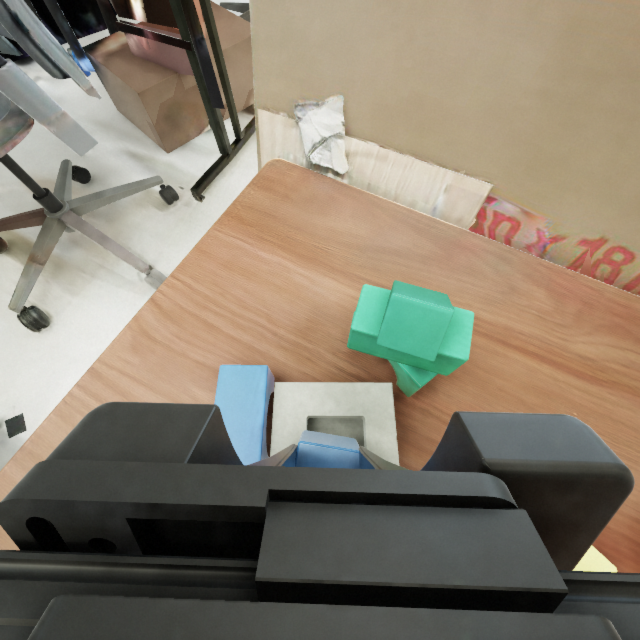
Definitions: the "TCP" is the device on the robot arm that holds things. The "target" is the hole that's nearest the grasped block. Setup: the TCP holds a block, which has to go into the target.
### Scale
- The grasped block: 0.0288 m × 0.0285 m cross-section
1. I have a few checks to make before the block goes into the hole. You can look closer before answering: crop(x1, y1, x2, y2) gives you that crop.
crop(230, 380, 420, 570)
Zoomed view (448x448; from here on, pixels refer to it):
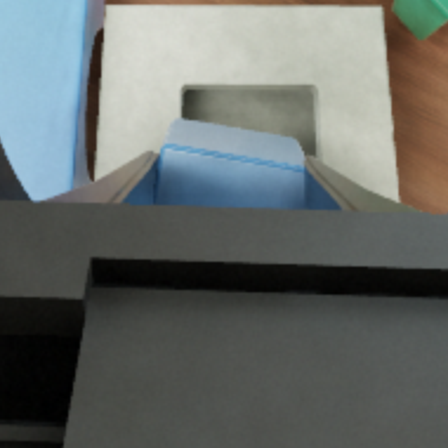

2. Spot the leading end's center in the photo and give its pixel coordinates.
(225, 193)

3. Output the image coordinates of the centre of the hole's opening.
(250, 157)

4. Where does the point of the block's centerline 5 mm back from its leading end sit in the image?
(225, 199)

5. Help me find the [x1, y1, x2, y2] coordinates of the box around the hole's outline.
[176, 83, 326, 237]

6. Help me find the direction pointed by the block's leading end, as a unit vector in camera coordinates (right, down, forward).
[0.02, 0.16, 0.99]

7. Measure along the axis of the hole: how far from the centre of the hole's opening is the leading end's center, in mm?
Can't tell exactly when looking along the axis: probably 0 to 19 mm. A look from the side would help.

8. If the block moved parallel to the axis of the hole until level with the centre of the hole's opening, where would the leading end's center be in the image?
(225, 193)

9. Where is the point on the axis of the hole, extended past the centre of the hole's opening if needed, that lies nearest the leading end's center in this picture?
(251, 155)

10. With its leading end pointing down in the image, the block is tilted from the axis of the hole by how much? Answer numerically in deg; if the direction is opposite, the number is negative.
-15

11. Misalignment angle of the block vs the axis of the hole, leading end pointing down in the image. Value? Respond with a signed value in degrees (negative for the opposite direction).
-15

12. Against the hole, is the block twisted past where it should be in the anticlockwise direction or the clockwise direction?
clockwise

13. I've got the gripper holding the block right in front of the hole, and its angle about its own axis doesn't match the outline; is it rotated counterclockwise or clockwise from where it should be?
It's rotated 9° clockwise from where it should be.

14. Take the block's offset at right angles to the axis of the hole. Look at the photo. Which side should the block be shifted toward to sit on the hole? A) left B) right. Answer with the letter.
B

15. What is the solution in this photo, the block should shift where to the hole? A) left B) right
B

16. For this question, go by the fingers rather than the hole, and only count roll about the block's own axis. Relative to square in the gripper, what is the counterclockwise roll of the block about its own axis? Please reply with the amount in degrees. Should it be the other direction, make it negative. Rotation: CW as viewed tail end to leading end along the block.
-8

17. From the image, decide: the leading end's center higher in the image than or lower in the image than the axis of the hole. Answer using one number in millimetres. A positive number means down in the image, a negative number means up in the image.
+7.7
